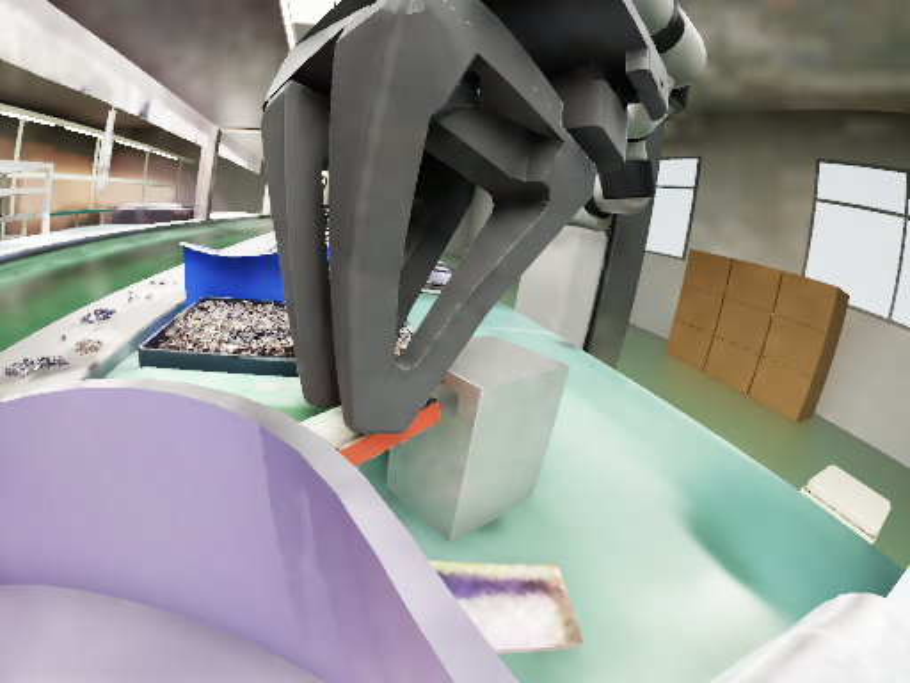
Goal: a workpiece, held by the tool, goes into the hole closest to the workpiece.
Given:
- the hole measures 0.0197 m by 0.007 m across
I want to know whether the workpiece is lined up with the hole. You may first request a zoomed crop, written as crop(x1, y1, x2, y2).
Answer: crop(310, 310, 520, 520)
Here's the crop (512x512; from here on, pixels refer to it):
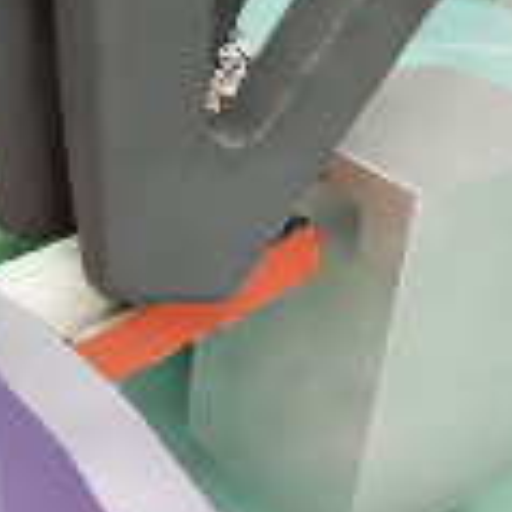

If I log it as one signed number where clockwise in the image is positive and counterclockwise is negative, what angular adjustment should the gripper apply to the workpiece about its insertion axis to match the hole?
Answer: 10°

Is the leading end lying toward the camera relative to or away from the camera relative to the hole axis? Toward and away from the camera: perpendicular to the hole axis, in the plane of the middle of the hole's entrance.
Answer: away

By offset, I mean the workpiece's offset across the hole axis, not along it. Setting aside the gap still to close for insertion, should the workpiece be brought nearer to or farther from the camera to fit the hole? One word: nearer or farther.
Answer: nearer

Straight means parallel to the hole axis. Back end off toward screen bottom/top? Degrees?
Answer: Toward screen bottom, 11°

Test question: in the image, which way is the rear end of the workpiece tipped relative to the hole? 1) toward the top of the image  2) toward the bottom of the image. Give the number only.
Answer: 2

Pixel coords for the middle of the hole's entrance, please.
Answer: (295, 199)

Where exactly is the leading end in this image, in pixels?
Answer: (258, 223)

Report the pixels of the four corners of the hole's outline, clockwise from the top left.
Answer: (244, 136), (364, 205), (353, 268), (236, 194)

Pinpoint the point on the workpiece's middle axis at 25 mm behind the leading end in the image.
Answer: (59, 318)

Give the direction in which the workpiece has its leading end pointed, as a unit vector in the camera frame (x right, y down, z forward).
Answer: [0.68, -0.27, 0.68]

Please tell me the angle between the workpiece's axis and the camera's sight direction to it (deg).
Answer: 56 degrees

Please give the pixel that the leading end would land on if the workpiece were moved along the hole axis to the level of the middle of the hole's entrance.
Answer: (282, 217)
